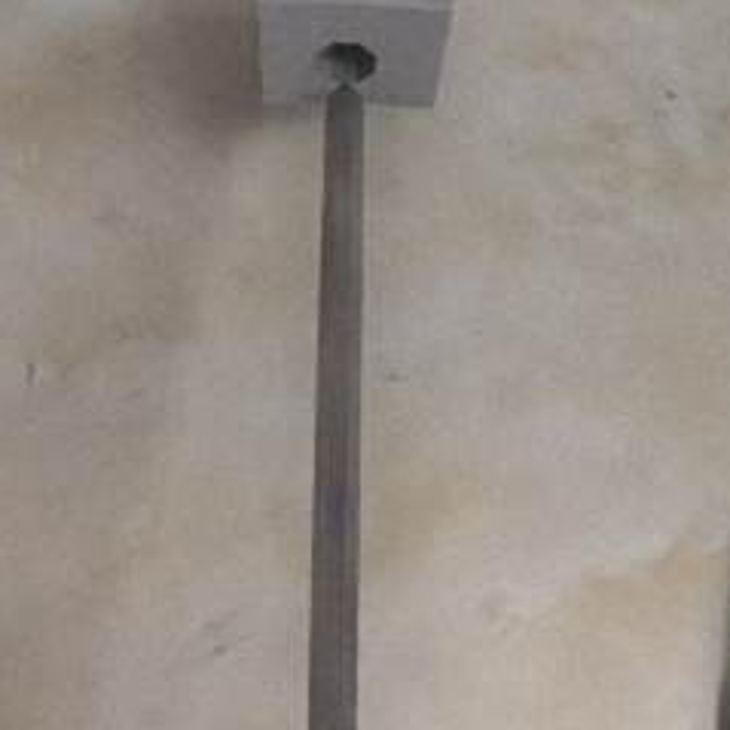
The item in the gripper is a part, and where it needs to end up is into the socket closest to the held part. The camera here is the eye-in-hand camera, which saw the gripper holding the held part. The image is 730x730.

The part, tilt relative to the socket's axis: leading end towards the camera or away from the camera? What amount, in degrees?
Away, 1°
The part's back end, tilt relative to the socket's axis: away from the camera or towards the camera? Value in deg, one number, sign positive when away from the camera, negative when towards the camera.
-1
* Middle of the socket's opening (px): [344, 63]
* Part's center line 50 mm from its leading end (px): [339, 365]
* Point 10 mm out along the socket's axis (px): [343, 106]
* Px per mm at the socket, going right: 7.3
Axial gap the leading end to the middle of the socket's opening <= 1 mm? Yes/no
No
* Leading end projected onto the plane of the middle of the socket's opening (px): [345, 72]
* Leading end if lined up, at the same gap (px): [344, 78]
